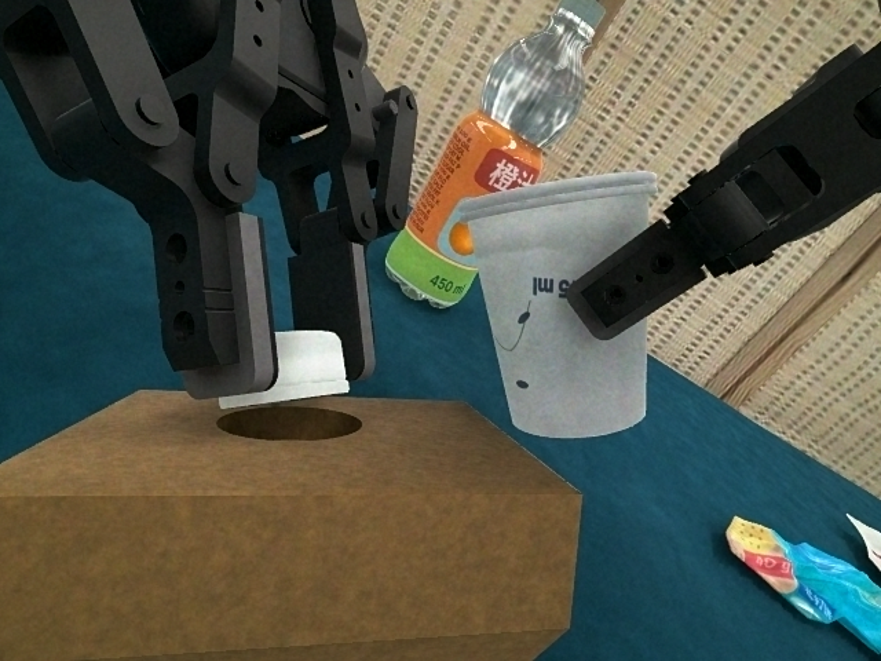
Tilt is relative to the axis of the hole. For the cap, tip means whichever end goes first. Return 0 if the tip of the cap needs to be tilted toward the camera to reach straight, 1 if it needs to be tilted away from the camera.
1

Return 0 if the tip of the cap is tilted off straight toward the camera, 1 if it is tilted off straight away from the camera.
0

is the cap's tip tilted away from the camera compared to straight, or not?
no

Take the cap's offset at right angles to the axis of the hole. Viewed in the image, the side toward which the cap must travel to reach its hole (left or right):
Right

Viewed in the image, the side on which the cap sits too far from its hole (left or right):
Left

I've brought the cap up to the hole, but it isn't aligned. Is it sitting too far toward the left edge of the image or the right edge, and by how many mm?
The left edge, 1.4 mm

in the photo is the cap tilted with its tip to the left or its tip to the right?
right

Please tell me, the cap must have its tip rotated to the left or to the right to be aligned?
To the left.

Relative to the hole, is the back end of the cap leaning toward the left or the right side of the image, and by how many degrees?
Toward the left side, 10 degrees

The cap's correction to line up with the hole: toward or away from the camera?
Away

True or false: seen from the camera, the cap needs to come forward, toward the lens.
False

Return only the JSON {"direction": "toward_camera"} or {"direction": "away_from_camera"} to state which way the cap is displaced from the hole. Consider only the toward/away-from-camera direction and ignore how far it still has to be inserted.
{"direction": "toward_camera"}
